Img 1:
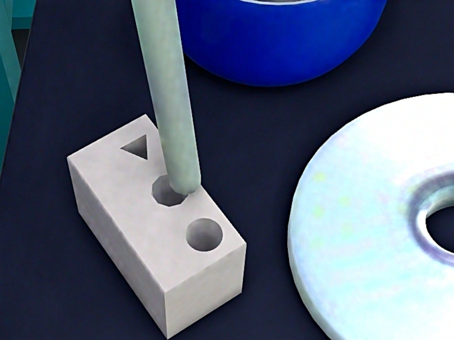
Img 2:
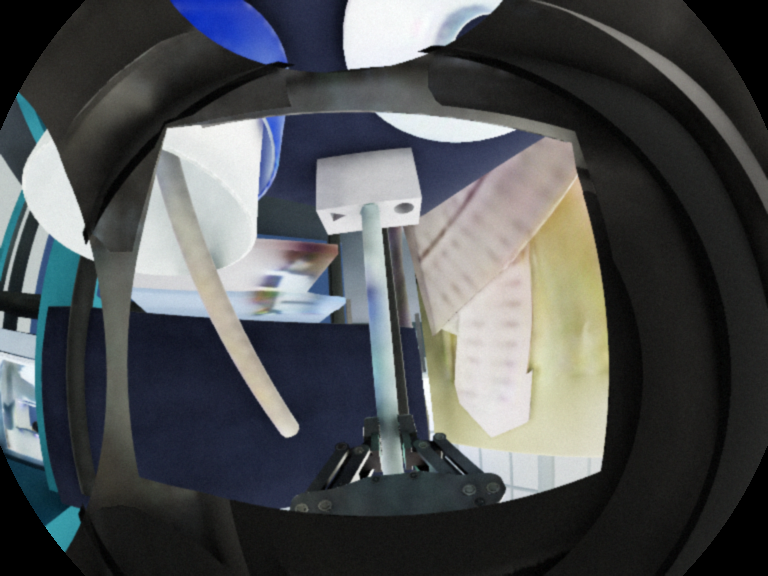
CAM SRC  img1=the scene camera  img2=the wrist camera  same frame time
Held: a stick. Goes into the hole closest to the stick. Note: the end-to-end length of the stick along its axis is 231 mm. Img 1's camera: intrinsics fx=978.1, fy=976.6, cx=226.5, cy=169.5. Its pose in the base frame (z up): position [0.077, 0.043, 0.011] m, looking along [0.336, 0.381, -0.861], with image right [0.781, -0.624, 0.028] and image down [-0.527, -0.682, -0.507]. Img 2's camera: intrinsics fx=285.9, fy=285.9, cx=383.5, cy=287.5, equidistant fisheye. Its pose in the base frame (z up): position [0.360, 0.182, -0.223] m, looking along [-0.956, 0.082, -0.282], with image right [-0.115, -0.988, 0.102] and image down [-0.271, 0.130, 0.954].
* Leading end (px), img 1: (185,180)
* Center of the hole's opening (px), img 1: (170,189)
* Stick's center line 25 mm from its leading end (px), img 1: (179,149)
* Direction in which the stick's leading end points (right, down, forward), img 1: [0.05, 0.48, 0.87]
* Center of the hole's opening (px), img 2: (370,212)
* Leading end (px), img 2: (370,208)
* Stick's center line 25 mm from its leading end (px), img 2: (373,242)
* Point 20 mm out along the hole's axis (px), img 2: (372,236)
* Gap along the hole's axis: 0.16 cm
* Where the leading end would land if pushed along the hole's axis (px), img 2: (370,206)
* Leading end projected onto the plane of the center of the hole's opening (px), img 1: (185,182)
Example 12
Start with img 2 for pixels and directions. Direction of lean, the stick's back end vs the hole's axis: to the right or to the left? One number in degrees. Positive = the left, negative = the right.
1
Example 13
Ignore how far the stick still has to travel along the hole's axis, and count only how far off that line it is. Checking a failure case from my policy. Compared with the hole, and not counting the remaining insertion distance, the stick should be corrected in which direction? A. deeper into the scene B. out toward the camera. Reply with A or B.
A
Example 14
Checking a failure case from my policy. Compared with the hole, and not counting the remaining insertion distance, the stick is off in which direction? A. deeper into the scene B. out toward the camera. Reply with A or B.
B
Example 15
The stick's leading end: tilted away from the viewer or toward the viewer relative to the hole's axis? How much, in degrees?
4° toward
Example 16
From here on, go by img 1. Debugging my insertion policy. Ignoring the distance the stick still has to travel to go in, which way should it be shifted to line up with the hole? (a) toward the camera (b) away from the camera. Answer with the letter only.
a
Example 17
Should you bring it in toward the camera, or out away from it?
In toward the camera
